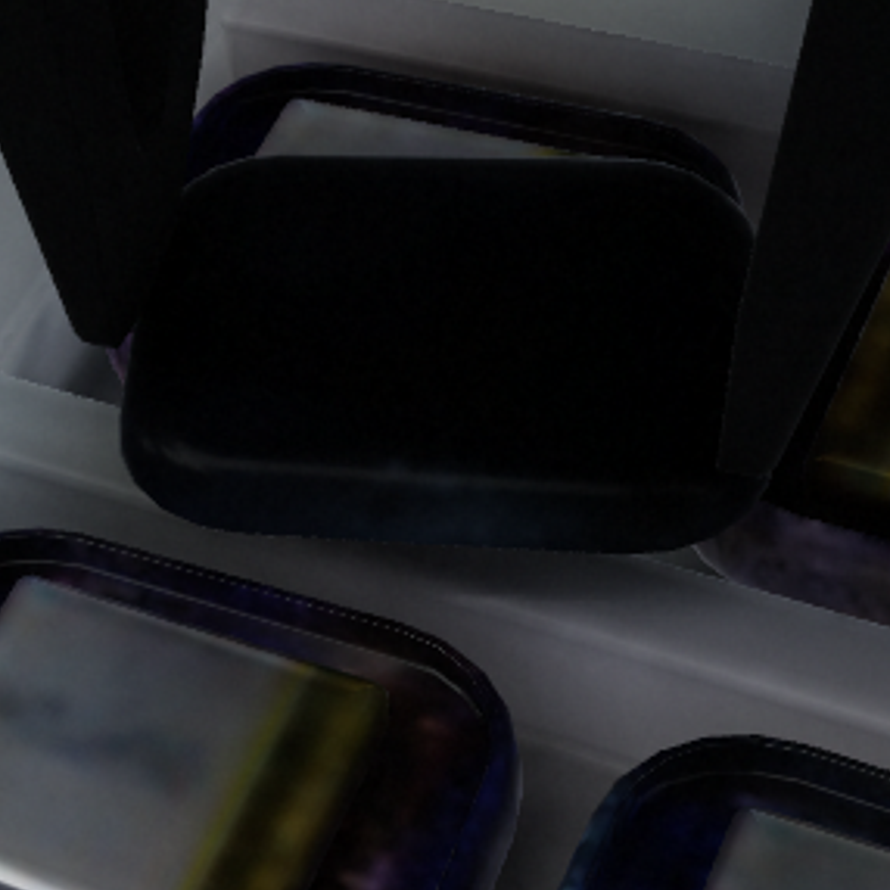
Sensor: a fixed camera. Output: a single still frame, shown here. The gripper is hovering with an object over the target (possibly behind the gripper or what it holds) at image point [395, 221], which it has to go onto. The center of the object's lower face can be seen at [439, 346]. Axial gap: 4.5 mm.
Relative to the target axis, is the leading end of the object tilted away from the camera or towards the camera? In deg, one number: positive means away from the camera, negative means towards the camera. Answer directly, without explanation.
2
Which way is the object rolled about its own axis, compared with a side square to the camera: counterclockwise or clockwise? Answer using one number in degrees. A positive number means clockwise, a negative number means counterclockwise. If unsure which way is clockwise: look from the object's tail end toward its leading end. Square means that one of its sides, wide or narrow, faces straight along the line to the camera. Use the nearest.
2
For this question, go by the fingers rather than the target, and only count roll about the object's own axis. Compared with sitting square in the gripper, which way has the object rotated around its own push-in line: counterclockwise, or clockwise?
It has rotated counterclockwise, by 11 degrees.
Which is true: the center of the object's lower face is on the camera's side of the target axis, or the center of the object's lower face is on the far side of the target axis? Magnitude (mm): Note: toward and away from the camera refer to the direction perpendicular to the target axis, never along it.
Camera's side, 19 mm
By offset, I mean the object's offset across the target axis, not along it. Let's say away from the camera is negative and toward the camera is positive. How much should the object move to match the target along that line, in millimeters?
-19 mm
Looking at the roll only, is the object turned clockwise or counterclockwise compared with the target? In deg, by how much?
Counterclockwise, 18°
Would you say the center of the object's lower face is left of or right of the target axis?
Right
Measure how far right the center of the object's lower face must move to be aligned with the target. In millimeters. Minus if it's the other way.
-3
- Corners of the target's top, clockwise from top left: [290, 86], [629, 154], [516, 376], [163, 287]
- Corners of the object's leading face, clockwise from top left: [159, 166], [760, 173], [780, 565], [101, 528]
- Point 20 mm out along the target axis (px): [390, 31]
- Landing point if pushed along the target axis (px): [440, 387]
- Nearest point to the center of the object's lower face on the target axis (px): [394, 181]
